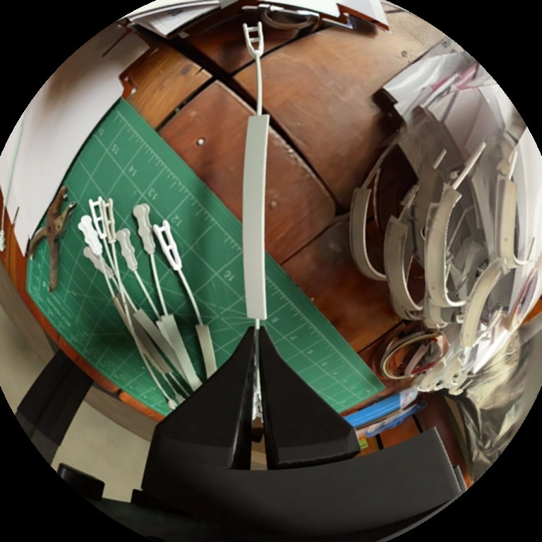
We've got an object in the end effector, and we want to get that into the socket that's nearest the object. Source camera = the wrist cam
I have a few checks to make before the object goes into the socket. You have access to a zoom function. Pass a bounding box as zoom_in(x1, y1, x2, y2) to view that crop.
zoom_in(200, 380, 300, 480)
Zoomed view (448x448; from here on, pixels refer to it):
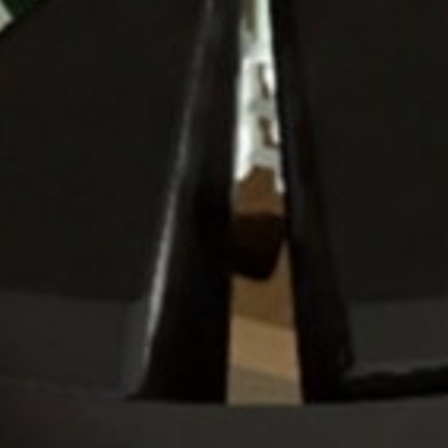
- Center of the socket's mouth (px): (245, 241)
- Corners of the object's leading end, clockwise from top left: (250, 146), (310, 162), (292, 200), (230, 182)
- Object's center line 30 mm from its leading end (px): (257, 51)
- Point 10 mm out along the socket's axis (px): (240, 222)
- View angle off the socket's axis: 20°
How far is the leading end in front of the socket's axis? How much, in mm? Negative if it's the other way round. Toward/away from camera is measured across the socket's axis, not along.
-5.4
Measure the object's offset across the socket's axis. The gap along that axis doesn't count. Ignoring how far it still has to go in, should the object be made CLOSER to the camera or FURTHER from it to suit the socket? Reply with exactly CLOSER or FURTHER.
CLOSER
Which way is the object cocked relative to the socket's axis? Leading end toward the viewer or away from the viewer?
Toward
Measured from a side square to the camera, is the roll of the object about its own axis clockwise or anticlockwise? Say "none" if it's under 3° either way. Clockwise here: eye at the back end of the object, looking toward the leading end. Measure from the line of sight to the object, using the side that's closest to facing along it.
Clockwise
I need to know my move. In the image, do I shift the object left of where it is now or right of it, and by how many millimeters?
Left of it, 6.1 mm
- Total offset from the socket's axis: 8.1 mm
